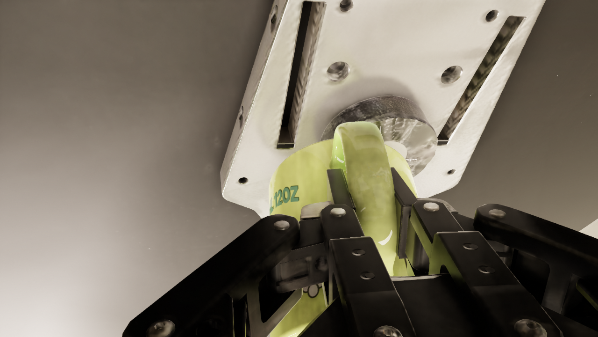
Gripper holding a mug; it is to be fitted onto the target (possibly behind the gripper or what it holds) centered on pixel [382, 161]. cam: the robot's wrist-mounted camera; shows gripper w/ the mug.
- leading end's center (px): (339, 188)
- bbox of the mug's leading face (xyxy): [269, 136, 410, 227]
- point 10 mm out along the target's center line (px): (387, 173)
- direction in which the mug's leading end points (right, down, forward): [-0.05, -0.74, 0.67]
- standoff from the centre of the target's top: 11.3 mm
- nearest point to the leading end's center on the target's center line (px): (388, 175)
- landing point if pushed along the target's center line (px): (335, 174)
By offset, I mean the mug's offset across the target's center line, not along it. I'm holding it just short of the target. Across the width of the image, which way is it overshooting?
To the left.
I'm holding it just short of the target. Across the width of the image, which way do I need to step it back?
To the right.
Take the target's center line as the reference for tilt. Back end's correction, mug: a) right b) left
a
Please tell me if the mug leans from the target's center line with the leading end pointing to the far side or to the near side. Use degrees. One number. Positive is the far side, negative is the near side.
5
